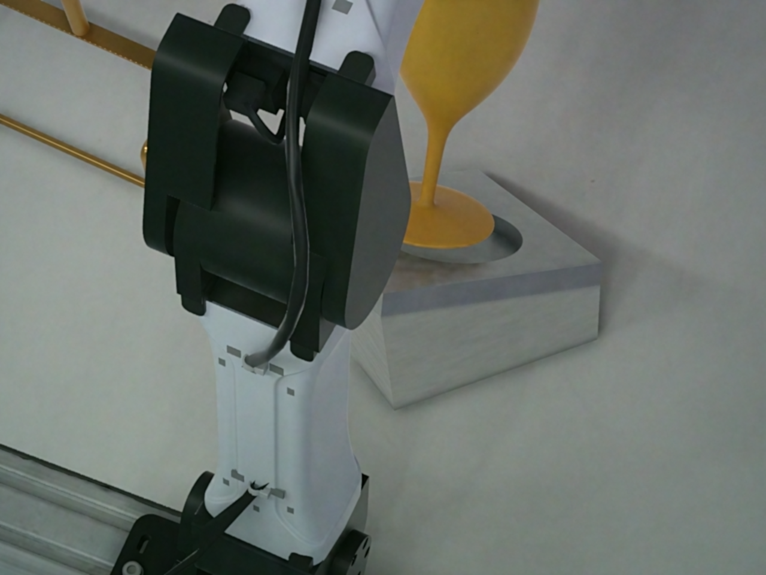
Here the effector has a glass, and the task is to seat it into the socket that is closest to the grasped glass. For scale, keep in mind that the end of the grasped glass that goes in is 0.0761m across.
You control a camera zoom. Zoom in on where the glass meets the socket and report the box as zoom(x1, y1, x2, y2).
zoom(220, 0, 630, 410)
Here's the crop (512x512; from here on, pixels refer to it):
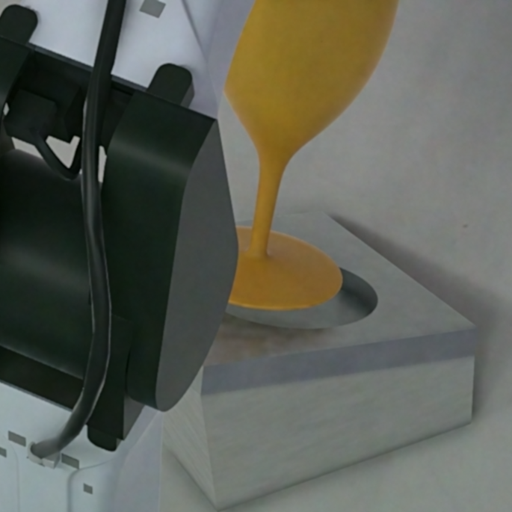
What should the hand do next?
Swing the glass's rear end 3° to the left and 3° away from the viewer, pivoting on its leading end. Move the glass 15.2 mm to the right and 6.0 mm away from the viewer. Then guide it straight in.
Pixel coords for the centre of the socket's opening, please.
[287, 290]
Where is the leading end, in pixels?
[254, 269]
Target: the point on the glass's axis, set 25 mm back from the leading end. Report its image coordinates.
[263, 217]
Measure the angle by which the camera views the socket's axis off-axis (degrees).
67
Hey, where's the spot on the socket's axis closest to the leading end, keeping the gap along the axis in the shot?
[290, 267]
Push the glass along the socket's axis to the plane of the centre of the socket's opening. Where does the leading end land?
[251, 292]
